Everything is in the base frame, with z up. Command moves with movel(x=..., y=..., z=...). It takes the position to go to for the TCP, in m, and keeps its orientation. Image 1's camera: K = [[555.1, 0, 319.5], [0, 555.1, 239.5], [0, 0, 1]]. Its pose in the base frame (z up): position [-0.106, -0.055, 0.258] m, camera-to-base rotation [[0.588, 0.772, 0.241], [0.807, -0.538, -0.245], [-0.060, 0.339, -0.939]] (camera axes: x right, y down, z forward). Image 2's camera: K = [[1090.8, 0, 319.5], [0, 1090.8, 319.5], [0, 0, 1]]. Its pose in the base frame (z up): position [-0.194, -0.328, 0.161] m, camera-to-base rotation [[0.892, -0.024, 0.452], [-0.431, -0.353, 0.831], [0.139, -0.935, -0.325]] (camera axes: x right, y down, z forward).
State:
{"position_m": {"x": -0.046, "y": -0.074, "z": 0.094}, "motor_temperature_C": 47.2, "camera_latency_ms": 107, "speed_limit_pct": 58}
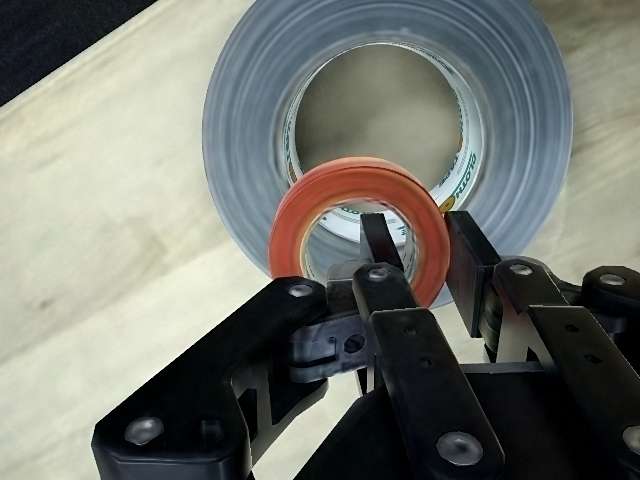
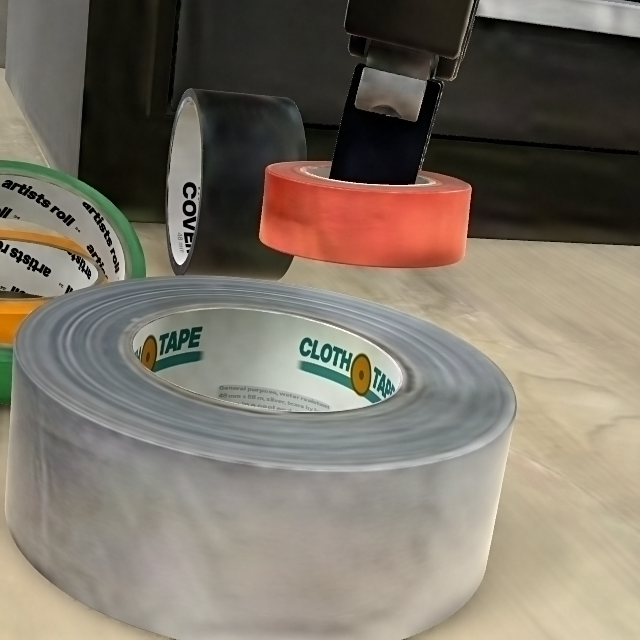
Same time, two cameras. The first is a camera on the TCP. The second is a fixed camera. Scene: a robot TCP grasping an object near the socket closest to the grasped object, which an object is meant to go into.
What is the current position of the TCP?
{"x": -0.046, "y": -0.074, "z": 0.094}

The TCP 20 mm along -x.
movel(x=-0.066, y=-0.074, z=0.094)
